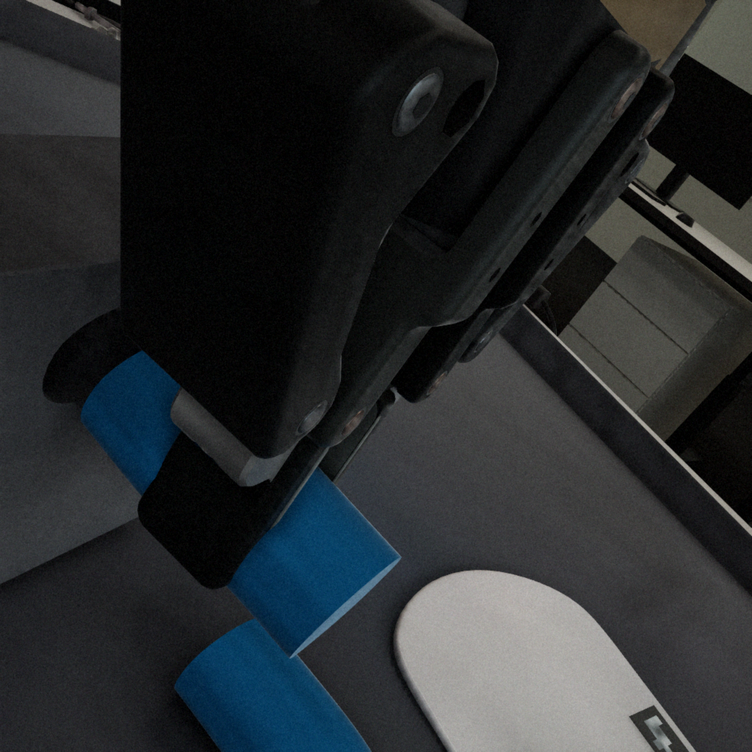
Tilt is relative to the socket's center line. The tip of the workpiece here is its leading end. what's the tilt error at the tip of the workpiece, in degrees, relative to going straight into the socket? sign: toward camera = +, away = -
+3°
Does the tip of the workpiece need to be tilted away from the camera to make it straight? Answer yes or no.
yes
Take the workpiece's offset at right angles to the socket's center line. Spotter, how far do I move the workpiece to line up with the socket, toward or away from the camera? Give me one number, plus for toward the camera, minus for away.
+3 mm
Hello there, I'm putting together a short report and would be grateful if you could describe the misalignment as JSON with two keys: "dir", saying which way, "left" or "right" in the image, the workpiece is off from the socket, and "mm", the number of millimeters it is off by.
{"dir": "right", "mm": 1}
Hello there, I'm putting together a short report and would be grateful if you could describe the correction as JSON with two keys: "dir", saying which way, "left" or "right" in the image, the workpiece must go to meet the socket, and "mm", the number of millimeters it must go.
{"dir": "left", "mm": 1}
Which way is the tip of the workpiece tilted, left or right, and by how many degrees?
Right, 4 degrees
